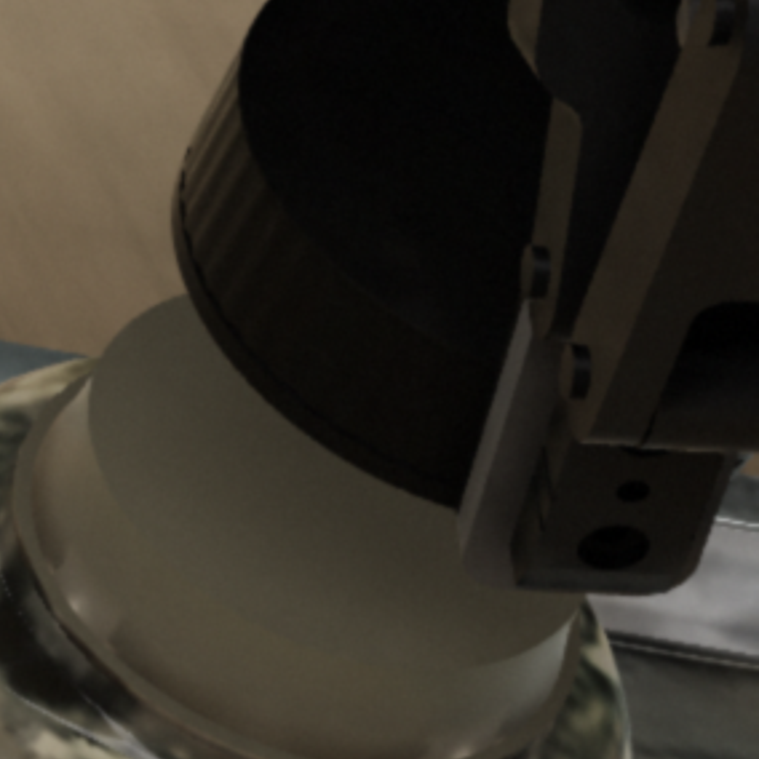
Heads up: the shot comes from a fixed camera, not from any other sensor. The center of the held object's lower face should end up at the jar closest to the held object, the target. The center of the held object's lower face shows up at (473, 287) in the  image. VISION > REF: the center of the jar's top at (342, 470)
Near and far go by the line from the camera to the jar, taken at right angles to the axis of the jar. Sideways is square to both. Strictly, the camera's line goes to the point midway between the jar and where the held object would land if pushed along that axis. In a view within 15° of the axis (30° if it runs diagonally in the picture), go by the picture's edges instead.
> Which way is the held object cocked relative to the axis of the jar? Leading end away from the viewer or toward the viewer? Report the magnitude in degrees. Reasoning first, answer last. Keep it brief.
If it were straight, the held object would be seen about 52° from end-on
It's seen about 49° from end-on
Its tail end leans 52 - 49 = 3° toward the viewer, so its leading end points away from the viewer
Final answer: Away, 3°
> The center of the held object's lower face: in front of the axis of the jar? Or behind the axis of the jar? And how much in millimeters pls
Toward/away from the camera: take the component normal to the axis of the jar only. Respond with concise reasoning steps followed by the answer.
Leading end at (473, 287), jar at (342, 470)
Gap along the axis ≈ 26.1 mm
Pushed straight on, it lands at (378, 463)
Its miss has a component of 22.4 px away from the viewer
Scale that way ≈ 6.19 px/mm
Offset = 22.4 / 6.19 = 3.6 mm
Final answer: Behind, 3.6 mm
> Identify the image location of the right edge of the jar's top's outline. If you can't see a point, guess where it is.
(589, 594)
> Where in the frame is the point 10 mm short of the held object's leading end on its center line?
(512, 220)
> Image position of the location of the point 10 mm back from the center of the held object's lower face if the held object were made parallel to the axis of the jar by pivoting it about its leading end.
(512, 216)
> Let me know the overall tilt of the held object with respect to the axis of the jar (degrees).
3°
